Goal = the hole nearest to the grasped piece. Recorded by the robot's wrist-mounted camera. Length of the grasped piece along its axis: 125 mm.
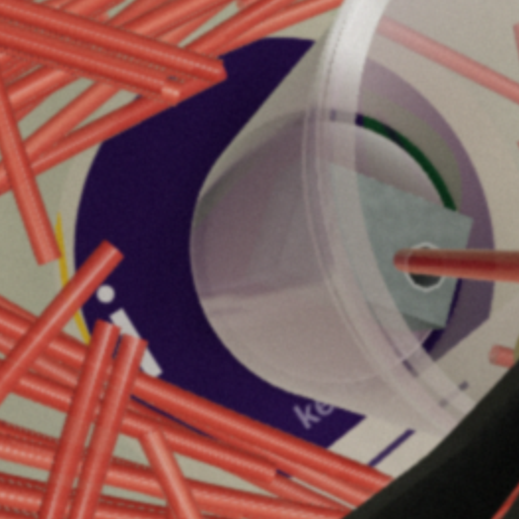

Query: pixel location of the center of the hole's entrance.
(425, 266)
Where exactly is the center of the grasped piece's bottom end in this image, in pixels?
(404, 260)
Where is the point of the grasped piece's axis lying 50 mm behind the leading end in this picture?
(485, 264)
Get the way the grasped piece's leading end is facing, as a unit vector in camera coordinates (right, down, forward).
[-0.36, 0.01, 0.93]
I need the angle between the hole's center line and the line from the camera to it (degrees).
25°
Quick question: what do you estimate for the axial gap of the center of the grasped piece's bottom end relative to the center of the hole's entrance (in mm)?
1.8 mm
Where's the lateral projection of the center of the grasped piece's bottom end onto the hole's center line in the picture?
(429, 266)
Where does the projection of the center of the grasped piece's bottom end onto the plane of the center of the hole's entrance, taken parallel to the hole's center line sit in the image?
(401, 260)
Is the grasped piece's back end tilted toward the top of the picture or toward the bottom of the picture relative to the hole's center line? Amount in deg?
Down, 5°
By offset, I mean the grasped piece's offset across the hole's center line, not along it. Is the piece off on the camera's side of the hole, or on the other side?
the camera's side
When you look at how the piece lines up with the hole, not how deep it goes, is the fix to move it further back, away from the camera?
Yes
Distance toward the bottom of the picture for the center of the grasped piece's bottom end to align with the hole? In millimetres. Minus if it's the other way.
+2.6
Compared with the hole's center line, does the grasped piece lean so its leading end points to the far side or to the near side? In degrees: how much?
Far side, 8°
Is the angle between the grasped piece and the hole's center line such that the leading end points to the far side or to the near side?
Far side
